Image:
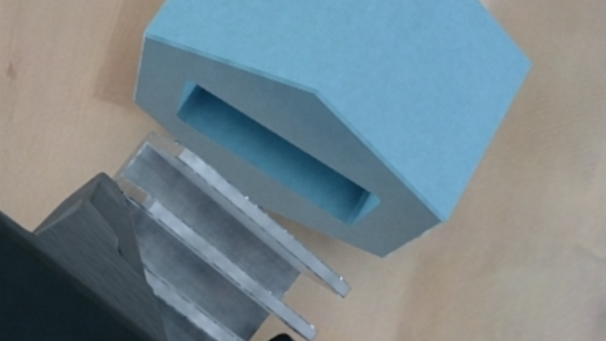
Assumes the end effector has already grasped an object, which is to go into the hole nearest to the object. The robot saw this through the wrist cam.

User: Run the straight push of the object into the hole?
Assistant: Not yet. Swing the object's tail end 5.8° to the right and 11.3° toward the viewer, pivoting on its leading end. Twist it 26.4° anticlockwise, as seen from its tail end. Move the object 1.6 mm to the left and 12.5 mm away from the viewer. Then slide it straight in.
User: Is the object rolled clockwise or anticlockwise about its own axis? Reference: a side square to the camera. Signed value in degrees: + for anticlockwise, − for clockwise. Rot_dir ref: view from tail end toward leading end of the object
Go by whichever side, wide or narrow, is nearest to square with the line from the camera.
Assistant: -26.5
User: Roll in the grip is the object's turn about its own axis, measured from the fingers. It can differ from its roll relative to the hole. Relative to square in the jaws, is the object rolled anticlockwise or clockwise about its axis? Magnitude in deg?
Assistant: 0.7° clockwise
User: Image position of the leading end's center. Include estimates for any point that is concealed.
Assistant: (250, 208)
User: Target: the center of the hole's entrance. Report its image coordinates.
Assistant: (272, 155)
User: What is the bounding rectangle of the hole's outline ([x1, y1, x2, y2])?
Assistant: [175, 77, 383, 226]
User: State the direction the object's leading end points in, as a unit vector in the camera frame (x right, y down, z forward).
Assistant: [0.62, -0.78, 0.10]
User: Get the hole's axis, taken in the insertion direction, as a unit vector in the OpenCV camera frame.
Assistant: [0.53, -0.80, 0.30]
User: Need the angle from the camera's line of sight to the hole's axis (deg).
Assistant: 70.4
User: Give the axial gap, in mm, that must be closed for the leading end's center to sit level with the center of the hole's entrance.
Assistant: 15.2 mm
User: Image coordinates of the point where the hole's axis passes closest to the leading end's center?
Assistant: (233, 219)
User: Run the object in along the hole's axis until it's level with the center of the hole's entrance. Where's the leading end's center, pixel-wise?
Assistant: (291, 141)
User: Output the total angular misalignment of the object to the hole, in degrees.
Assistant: 12.7
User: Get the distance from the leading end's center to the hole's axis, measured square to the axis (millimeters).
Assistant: 12.6
